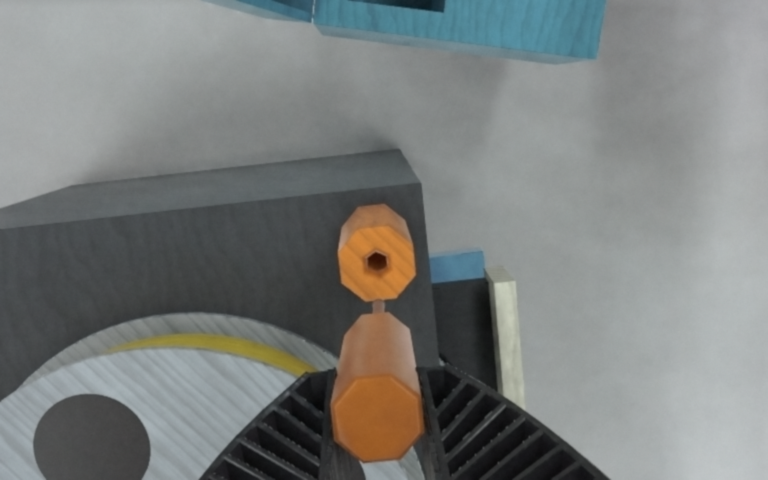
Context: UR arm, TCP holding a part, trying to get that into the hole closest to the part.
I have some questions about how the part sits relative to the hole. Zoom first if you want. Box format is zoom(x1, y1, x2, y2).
zoom(300, 240, 450, 390)
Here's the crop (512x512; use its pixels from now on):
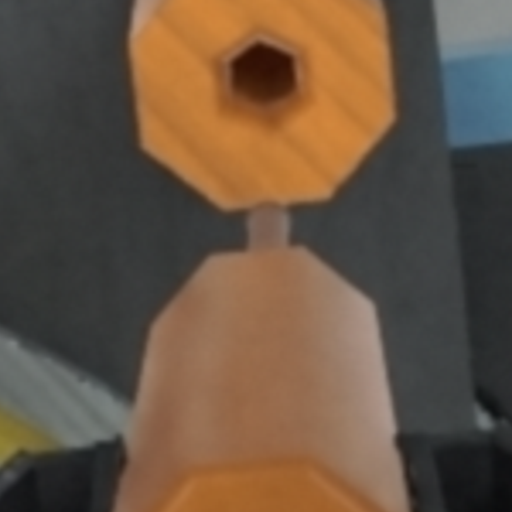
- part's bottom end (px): (268, 218)
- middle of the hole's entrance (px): (263, 81)
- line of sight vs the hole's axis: 12°
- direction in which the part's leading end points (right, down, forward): [0.00, -0.10, 0.99]
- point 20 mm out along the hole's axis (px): (267, 136)

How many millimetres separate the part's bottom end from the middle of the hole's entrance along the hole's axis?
Hard to tell when looking along the axis: about 0 to 19 mm. A look from the side would settle it.
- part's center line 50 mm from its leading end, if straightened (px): (284, 429)

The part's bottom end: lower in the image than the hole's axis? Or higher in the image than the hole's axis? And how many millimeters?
lower, 8.2 mm

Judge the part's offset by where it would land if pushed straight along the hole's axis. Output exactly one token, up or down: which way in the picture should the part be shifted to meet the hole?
up

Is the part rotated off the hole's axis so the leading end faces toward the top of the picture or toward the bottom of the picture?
down
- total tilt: 5°
